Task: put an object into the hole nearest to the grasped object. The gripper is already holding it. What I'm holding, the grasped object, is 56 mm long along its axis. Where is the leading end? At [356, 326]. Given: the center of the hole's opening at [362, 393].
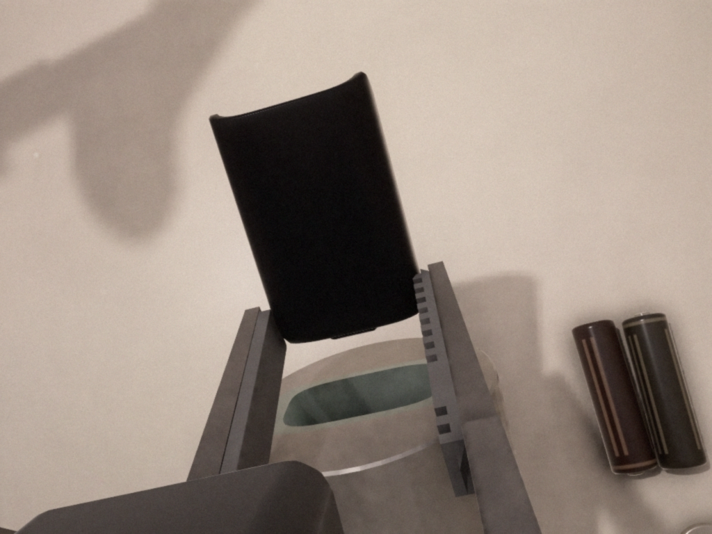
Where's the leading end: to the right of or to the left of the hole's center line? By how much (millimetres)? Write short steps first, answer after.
Leading end at [356, 326], hole at [362, 393]
Gap along the axis ≈ 16.1 mm
Pushed straight in, it lands at [373, 385]
Its miss has a component of 13.3 px right
Scale that way ≈ 4.09 px/mm
Offset = 13.3 / 4.09 = 3.3 mm
So: 3.3 mm right
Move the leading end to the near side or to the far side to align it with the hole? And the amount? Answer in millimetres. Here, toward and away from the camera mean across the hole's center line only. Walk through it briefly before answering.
Leading end at [356, 326], hole at [362, 393]
Gap along the axis ≈ 16.1 mm
Pushed straight in, it lands at [373, 385]
Its miss has a component of 4.3 px to the far side
Scale that way ≈ 1.7 px/mm
Offset = 4.3 / 1.7 = 2.5 mm
So: 2.5 mm to the near side
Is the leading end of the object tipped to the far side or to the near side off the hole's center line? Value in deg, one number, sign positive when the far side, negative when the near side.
0
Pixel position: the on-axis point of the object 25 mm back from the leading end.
[327, 227]
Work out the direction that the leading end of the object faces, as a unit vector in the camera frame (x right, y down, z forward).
[0.27, 0.93, 0.24]
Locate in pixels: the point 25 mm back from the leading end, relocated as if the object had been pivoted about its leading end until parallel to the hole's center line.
[328, 227]
